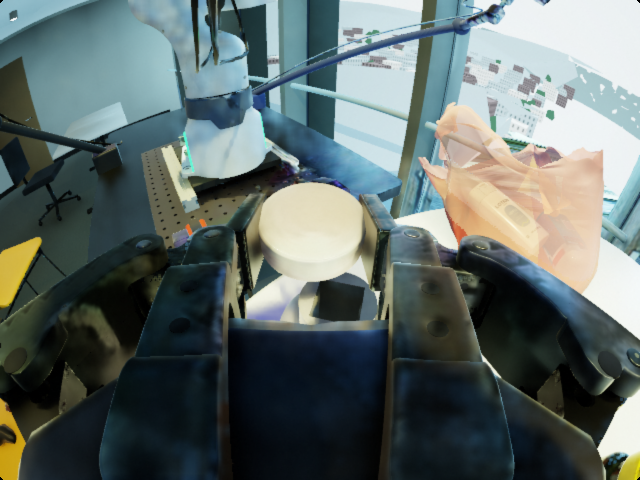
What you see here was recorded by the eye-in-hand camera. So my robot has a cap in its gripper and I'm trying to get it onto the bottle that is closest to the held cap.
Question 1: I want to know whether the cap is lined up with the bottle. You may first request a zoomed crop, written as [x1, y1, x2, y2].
[180, 130, 420, 370]
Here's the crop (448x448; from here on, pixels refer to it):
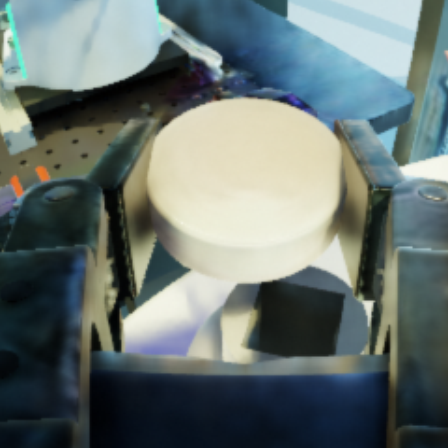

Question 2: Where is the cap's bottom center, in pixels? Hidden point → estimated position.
x=246, y=202

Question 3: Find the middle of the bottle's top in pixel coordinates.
x=295, y=319

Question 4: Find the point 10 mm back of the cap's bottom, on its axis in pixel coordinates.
x=246, y=168

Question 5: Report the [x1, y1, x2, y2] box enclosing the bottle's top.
[220, 263, 367, 385]

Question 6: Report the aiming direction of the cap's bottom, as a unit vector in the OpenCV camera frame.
[-0.03, 0.64, 0.76]

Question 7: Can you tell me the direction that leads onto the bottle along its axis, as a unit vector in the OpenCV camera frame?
[-0.03, 0.73, 0.68]

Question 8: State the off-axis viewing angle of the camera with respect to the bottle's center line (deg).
34°

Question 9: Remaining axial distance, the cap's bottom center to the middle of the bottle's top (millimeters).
27 mm

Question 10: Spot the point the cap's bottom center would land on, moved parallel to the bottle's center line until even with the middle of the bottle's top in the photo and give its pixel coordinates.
x=245, y=284

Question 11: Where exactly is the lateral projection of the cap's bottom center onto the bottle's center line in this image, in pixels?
x=306, y=240

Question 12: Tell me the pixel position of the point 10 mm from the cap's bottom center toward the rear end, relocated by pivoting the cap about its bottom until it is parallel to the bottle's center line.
x=246, y=164

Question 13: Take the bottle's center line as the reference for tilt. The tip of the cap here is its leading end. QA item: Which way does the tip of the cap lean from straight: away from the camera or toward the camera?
The tip leans 7° away from the camera.

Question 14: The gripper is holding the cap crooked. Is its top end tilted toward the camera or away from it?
toward

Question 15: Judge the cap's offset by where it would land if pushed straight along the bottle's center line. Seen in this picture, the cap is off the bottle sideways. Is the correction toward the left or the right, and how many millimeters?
Toward the right, 13 mm

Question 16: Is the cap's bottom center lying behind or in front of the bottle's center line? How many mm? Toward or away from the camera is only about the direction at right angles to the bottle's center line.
behind, 10 mm
